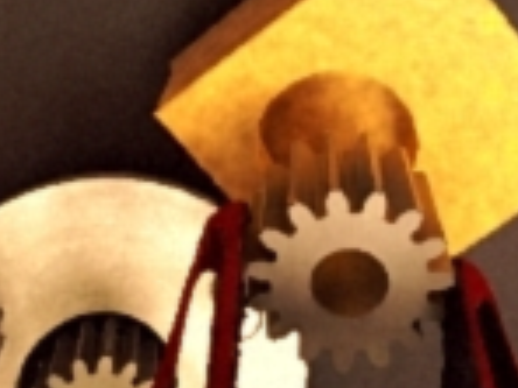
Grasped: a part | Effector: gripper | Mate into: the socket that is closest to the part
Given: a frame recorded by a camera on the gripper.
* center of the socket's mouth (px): (336,146)
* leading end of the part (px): (343,210)
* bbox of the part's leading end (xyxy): [253, 127, 434, 288]
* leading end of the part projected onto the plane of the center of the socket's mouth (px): (338,155)
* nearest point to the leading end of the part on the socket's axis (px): (341,200)
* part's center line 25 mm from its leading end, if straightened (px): (349,281)

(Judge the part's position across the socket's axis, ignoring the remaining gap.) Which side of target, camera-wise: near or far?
Far.

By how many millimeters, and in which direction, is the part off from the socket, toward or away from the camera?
2.6 mm away from the camera
